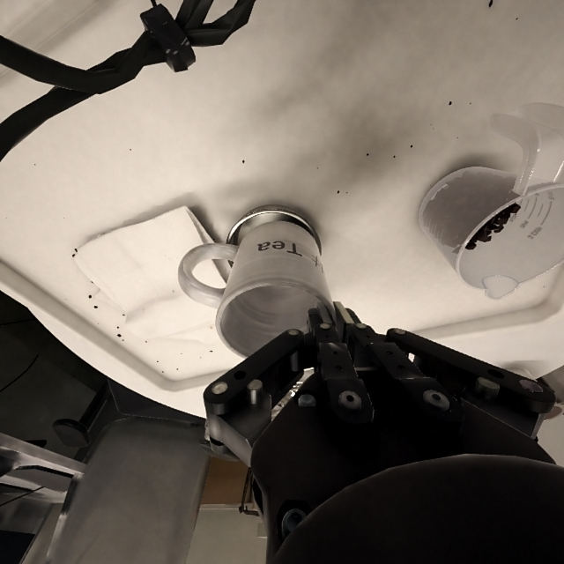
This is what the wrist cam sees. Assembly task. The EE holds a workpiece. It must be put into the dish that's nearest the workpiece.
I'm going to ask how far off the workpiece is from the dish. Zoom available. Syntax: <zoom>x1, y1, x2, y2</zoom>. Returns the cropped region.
<zoom>150, 160, 390, 400</zoom>
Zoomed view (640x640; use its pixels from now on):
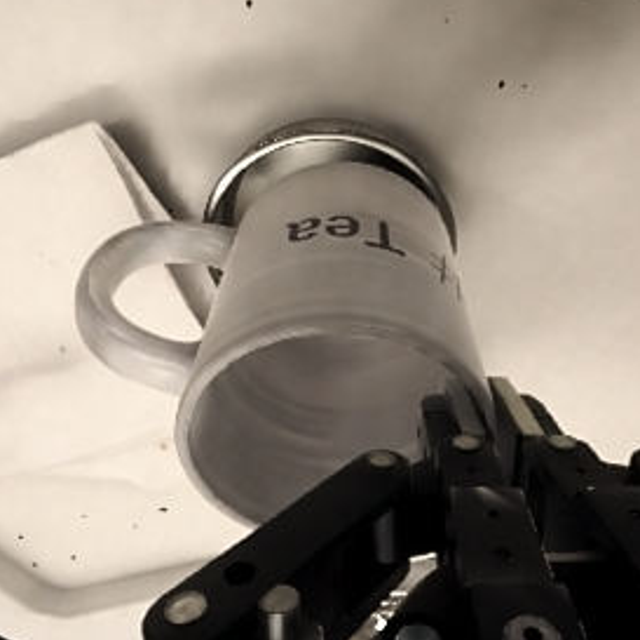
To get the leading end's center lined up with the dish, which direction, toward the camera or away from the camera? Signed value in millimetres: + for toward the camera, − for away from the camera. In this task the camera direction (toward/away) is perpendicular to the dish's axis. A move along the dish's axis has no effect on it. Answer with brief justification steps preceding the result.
Leading end at [342, 263], dish at [329, 253]
Gap along the axis ≈ 5.7 mm
Pushed straight in, it lands at [343, 255]
Its miss has a component of 1.1 px away from the camera
Scale that way ≈ 2.19 px/mm
Offset = 1.1 / 2.19 = 0.5 mm
Final answer: 0.5
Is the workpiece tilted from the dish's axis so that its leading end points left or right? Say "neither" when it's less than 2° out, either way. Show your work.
Leading end at [342, 263]
50 mm back along its center line: [340, 344]
If it were straight, that would be at [340, 351]
The difference has a component of 0.1 px left
At about 3.17 px/mm, that's 0.1 / 3.17 = 0.0 mm
Its rear end leans asin(0.0 / 50) = 0° that way
Final answer: neither
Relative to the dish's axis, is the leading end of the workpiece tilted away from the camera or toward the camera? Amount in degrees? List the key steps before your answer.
If it were straight, the workpiece would be seen about 34° from end-on
It's seen about 30° from end-on
Its rear end leans 34 - 30 = 4° toward the camera, so its leading end points away from the camera
Final answer: away, 4°
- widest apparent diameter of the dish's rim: 233 px
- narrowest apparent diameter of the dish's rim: 199 px
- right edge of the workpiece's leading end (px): [448, 269]
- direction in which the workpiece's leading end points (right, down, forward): [0.00, -0.59, 0.81]
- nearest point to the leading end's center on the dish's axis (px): [328, 262]
